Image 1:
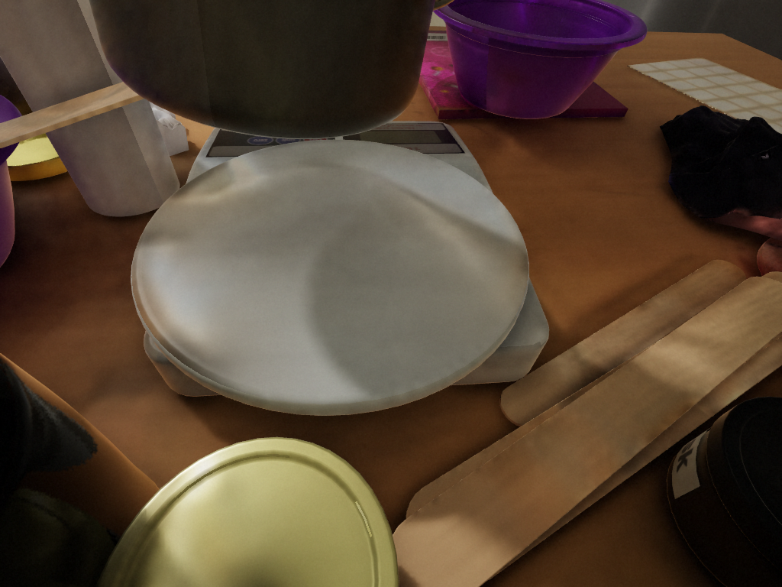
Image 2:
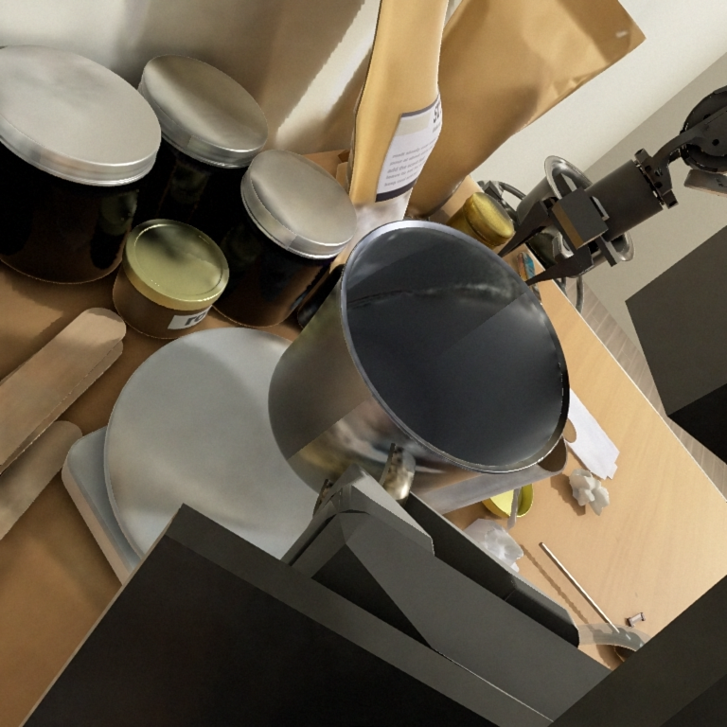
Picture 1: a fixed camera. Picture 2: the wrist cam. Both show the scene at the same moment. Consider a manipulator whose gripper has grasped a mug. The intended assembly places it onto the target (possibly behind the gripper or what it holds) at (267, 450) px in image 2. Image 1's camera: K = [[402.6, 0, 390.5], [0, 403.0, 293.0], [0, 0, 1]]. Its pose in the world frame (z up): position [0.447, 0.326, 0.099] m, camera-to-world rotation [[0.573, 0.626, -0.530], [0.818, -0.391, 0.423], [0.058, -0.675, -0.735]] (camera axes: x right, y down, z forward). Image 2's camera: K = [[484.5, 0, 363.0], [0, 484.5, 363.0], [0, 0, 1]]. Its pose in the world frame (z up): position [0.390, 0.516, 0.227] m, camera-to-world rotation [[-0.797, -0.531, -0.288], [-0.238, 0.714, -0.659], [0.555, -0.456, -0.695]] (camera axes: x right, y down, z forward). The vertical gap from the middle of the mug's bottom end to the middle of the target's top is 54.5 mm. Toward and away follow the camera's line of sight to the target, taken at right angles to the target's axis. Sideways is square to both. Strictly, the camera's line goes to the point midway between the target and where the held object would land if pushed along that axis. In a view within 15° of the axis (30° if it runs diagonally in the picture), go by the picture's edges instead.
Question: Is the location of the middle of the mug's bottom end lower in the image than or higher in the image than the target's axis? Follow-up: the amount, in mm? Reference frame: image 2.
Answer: Lower, 12.8 mm
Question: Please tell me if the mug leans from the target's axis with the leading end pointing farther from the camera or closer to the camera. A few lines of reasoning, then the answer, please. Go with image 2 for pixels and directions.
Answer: If it were straight, the mug would be seen about 42° from end-on
It's seen about 34° from end-on
Its back end leans 42 - 34 = 8° closer to the camera, so its leading end points farther from the camera
=> Farther
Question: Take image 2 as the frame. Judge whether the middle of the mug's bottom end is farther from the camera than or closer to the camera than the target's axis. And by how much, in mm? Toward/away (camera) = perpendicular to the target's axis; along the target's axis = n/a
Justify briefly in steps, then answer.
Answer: Image 2: leading end at [355, 415], target at [267, 450]
Image 1: leading end at [275, 74], target at [339, 228]
Let g be the gap along the axis, d the offset away from image 2's camera, and s the offset downward in image 2
s ≈ 12.8 mm
In image 2 it looks 43.1 mm out along the axis: 0.52 g + 0.86 d - 0.04 s = 43.1
In image 1 it looks 50.5 mm out along the axis: 0.78 g - 0.01 d + 0.62 s = 50.5
Solving: g = 54.8 mm, d = 17.6 mm
=> Farther, 17.6 mm
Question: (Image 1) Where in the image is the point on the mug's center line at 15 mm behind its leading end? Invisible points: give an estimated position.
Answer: [274, 21]
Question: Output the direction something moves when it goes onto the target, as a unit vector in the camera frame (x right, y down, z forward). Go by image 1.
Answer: [-0.06, 0.68, 0.74]
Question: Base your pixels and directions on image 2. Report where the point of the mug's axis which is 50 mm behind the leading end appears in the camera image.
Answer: [411, 374]
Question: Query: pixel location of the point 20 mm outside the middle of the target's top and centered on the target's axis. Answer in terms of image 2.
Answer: [283, 437]
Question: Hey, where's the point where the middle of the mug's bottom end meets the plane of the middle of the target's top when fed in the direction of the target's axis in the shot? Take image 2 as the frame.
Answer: [303, 452]
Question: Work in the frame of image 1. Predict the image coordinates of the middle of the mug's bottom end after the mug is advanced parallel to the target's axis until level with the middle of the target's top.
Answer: [295, 211]
